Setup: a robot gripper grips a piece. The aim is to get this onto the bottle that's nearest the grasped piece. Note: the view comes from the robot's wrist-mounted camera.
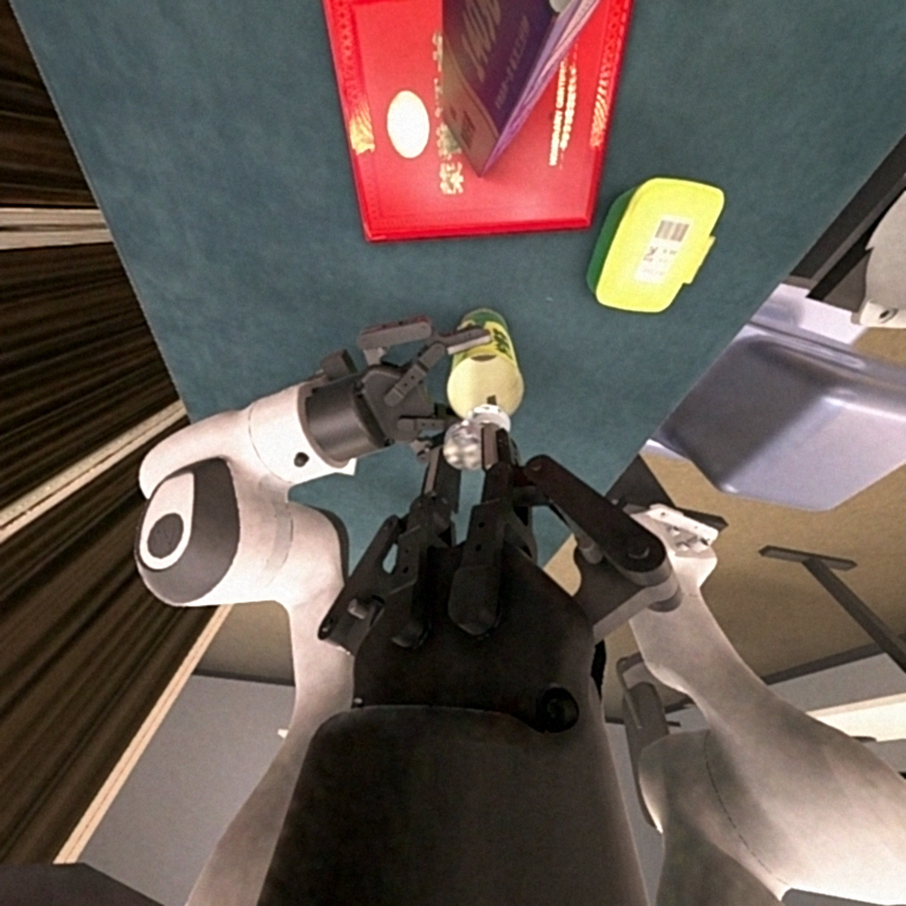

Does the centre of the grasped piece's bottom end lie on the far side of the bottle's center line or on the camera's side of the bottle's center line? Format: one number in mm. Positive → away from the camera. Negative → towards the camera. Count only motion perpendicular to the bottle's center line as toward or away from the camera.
-6.8
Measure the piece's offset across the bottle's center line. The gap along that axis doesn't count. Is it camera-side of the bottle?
Yes.
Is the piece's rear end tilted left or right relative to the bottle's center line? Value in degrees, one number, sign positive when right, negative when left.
-2
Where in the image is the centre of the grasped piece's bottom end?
[468, 440]
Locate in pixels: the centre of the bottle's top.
[486, 435]
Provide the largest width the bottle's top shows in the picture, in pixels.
38
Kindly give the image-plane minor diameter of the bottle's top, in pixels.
31
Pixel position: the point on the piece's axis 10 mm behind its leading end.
[467, 451]
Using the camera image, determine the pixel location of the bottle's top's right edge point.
[506, 435]
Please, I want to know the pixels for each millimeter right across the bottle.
1.5
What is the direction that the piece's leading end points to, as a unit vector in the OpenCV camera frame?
[0.09, -0.62, 0.78]
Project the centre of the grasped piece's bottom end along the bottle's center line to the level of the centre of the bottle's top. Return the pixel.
[468, 427]
